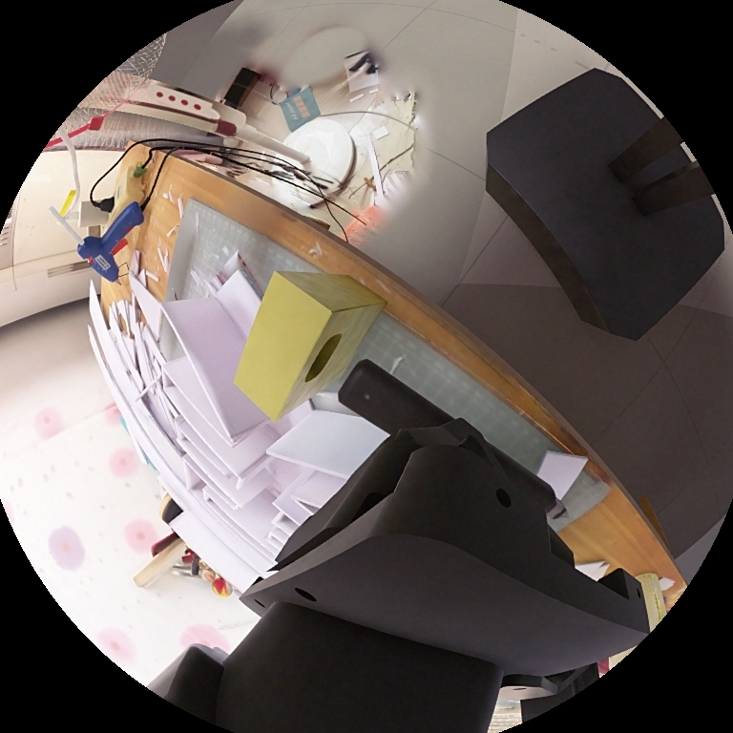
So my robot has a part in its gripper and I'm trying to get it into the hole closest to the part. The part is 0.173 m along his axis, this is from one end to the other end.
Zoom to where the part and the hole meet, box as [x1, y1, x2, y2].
[240, 290, 420, 470]
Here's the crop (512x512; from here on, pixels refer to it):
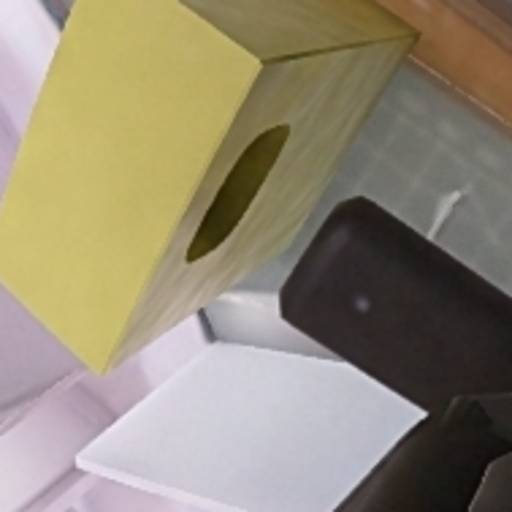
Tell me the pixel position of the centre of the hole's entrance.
(237, 194)
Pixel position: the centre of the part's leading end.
(307, 248)
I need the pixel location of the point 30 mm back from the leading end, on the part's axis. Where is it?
(461, 350)
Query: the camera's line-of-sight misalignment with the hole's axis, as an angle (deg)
73.9°
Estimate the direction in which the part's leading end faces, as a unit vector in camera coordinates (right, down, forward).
[-0.83, -0.56, 0.00]
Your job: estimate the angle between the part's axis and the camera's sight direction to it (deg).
88.2°
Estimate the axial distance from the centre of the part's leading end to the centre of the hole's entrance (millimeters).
13.2 mm
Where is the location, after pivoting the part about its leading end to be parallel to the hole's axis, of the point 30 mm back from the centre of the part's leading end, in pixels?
(455, 363)
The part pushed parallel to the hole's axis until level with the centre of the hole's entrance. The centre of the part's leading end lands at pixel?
(245, 199)
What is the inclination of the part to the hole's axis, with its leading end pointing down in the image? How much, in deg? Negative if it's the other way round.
4.2
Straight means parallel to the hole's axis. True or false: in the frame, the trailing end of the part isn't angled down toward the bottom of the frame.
True
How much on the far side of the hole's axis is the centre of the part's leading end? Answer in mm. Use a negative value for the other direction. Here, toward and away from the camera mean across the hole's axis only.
5.3
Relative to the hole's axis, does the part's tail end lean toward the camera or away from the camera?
Away
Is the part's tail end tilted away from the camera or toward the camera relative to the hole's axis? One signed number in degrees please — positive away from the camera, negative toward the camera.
7.6
